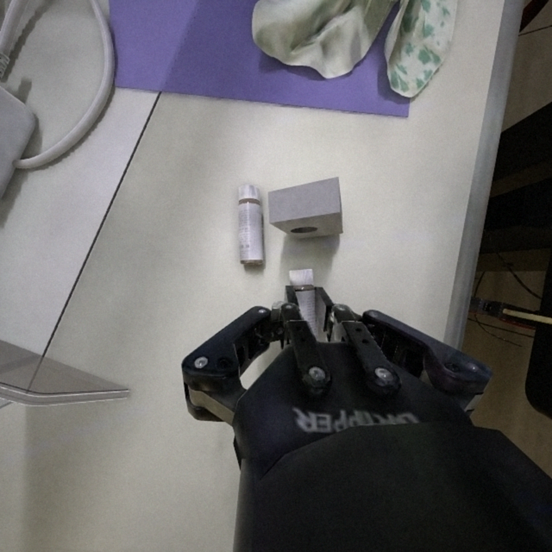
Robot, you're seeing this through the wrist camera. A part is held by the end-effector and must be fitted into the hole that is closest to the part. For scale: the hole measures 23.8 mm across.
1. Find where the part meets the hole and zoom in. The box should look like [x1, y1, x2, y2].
[230, 200, 390, 360]
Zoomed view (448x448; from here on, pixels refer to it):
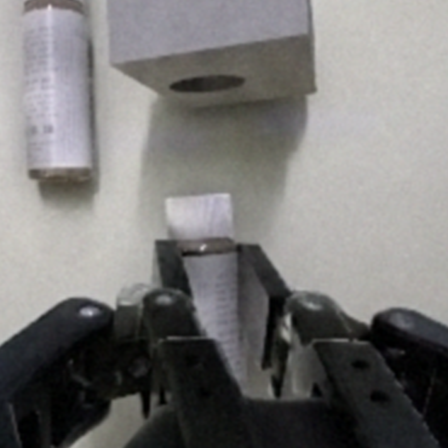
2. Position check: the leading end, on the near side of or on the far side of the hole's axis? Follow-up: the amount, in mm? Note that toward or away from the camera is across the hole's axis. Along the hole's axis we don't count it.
Can't tell exactly from this view: somewhere between 0.0 mm and 15.0 mm to the far side. A closer look or another angle would help.
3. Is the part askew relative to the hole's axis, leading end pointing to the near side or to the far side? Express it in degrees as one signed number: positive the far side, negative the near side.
1.3
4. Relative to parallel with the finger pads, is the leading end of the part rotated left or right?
Left
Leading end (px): [197, 196]
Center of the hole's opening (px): [207, 84]
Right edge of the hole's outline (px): [246, 81]
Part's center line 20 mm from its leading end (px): [201, 257]
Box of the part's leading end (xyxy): [165, 193, 230, 199]
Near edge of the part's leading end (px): [197, 195]
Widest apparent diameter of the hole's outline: 77 px
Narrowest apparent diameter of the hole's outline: 16 px
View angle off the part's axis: 88.4°
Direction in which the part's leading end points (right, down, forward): [-0.07, -1.00, 0.01]
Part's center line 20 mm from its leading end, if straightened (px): [200, 257]
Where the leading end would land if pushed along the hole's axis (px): [192, 90]
